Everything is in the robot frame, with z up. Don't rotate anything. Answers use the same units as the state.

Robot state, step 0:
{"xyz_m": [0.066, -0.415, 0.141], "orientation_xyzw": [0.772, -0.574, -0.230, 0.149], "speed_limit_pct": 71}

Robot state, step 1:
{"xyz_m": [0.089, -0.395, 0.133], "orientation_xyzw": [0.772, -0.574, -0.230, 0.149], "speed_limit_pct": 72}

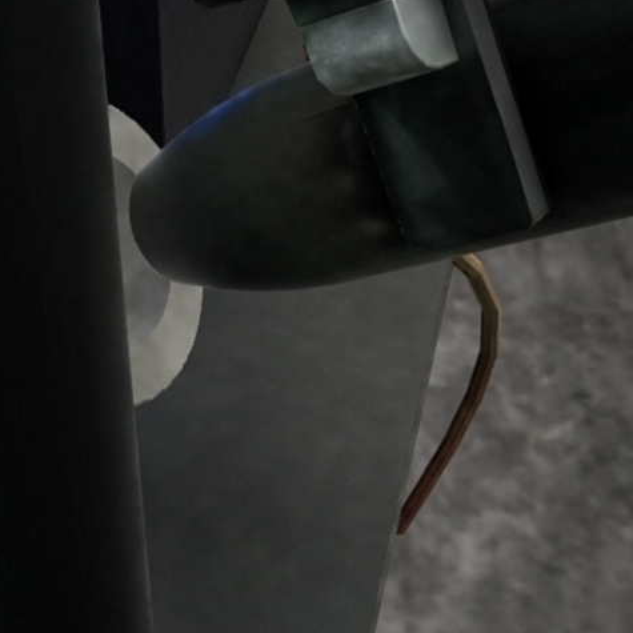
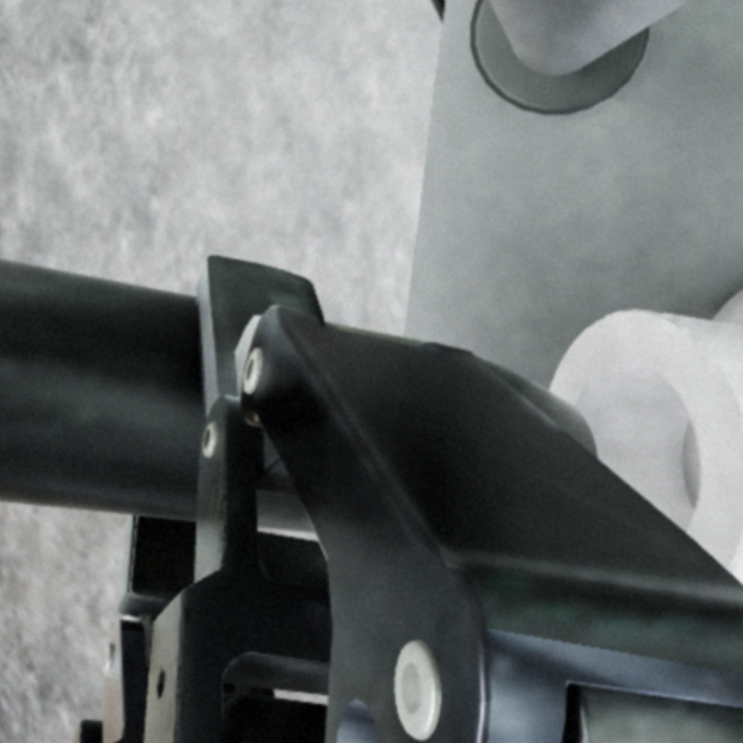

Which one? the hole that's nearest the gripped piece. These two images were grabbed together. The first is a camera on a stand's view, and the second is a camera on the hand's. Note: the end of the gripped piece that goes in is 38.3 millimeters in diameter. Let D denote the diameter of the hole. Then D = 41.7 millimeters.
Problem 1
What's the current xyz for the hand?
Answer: [0.089, -0.395, 0.133]
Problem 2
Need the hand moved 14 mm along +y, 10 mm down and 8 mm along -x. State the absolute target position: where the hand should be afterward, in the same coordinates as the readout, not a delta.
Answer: [0.081, -0.381, 0.123]
